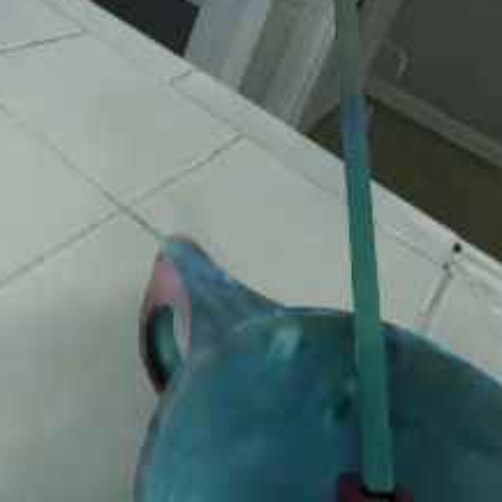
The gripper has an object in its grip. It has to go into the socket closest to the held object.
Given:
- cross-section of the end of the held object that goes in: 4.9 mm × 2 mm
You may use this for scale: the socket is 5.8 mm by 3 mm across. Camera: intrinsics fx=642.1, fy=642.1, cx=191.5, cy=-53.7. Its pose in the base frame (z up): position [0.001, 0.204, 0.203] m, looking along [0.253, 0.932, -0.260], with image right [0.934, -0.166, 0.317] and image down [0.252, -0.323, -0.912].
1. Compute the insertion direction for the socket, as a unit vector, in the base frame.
[0.00, -0.51, -0.86]

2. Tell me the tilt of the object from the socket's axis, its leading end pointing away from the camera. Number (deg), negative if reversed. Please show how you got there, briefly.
If it were straight, the object would be seen about 69° from end-on
It's seen about 76° from end-on
Its tail end leans 76 - 69 = 7° farther from the camera, so its leading end points closer to the camera
Answer: -7

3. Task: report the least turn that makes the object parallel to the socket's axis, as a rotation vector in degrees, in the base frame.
[13, 4, -3]

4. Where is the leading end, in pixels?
(379, 490)

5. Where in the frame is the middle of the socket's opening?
(378, 494)

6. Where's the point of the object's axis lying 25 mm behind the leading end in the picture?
(367, 320)

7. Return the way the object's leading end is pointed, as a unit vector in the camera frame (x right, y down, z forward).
[-0.03, 0.90, -0.44]

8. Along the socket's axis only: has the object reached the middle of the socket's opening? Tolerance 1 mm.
yes

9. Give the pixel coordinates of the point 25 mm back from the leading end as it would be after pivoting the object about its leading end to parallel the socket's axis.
(395, 327)

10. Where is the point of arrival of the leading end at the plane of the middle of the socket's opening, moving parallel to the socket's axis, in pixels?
(379, 495)

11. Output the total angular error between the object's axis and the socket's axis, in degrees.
14
